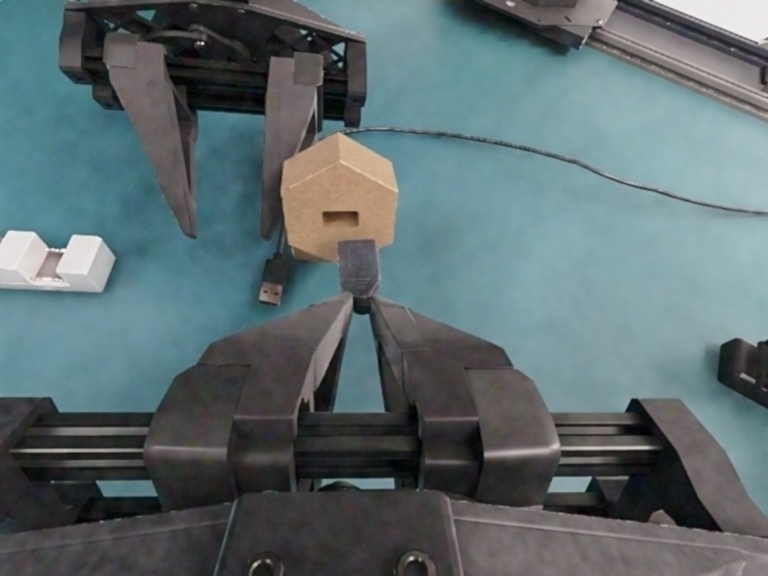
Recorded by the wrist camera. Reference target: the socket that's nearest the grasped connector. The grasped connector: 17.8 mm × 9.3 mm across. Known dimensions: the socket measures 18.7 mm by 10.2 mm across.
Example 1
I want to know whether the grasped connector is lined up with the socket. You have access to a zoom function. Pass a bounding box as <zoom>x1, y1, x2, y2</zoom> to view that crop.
<zoom>280, 170, 480, 370</zoom>
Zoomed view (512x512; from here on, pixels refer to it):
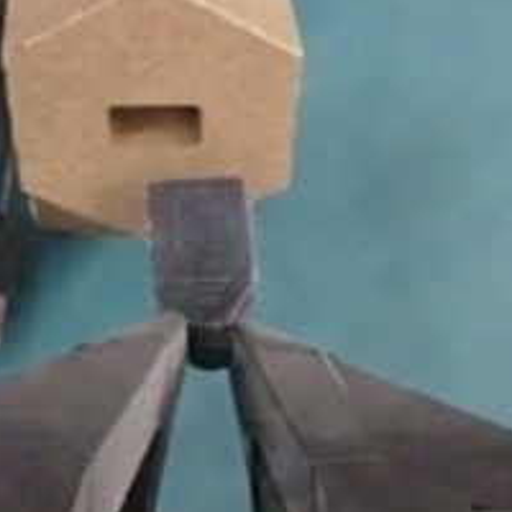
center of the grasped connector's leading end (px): (196, 193)
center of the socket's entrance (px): (155, 126)
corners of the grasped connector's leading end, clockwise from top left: (146, 177), (245, 174), (243, 208), (147, 212)
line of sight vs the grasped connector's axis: 50 degrees
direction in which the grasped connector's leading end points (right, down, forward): [-0.10, -0.82, 0.56]
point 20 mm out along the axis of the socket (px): (159, 192)
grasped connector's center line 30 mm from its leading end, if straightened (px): (207, 317)
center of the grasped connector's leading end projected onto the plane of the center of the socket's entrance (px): (188, 111)
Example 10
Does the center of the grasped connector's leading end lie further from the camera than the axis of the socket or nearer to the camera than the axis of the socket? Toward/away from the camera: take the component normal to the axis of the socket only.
nearer
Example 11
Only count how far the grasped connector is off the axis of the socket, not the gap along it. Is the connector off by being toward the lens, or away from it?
Toward the lens, 3.1 mm.
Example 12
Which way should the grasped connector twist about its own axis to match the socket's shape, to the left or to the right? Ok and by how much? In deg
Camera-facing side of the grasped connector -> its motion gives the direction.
right, 1 degree
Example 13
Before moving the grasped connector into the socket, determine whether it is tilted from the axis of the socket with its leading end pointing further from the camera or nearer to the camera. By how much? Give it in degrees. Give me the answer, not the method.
nearer, 9 degrees
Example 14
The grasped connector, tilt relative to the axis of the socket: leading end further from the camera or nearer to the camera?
nearer
